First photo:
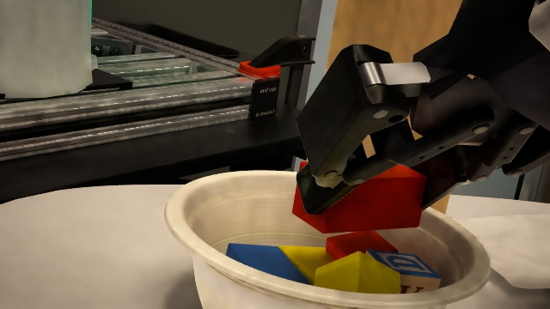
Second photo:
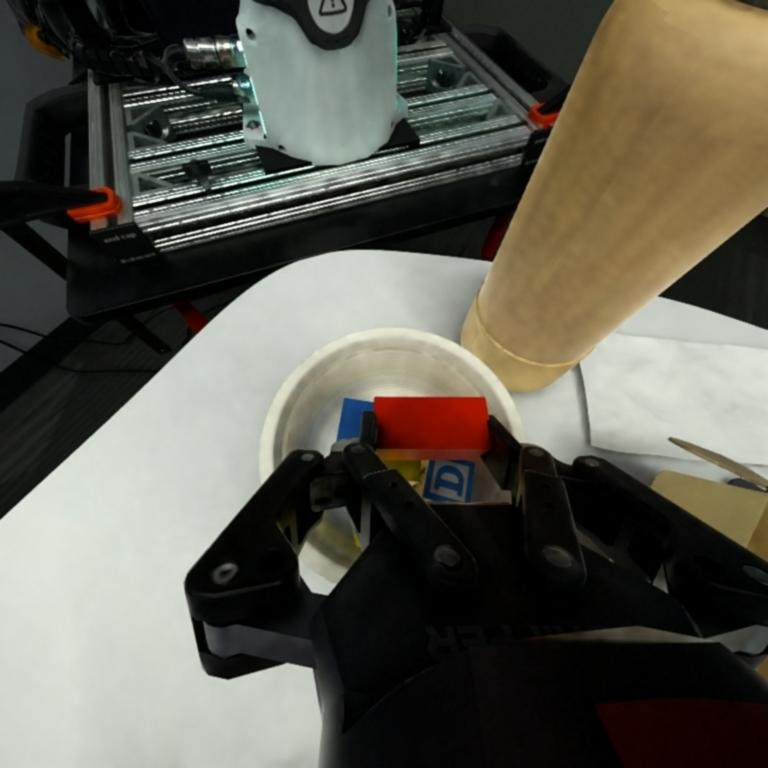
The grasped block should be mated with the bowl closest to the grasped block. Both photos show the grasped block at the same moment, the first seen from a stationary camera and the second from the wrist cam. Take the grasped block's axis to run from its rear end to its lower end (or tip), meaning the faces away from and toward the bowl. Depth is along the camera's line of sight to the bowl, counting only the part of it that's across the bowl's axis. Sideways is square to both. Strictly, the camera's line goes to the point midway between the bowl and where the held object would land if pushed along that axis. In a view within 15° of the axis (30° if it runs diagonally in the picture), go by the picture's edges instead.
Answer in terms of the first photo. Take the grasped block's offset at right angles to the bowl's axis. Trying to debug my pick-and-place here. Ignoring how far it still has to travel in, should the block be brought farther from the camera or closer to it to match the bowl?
Closer

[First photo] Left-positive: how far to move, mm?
13 mm

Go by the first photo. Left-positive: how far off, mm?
-13 mm

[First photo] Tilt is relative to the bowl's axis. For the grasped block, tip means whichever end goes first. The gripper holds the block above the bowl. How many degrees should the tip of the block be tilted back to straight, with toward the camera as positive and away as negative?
-2°

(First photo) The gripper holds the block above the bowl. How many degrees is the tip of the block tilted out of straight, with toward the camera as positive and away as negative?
+2°

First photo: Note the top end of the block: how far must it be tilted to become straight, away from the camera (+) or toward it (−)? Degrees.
-2°
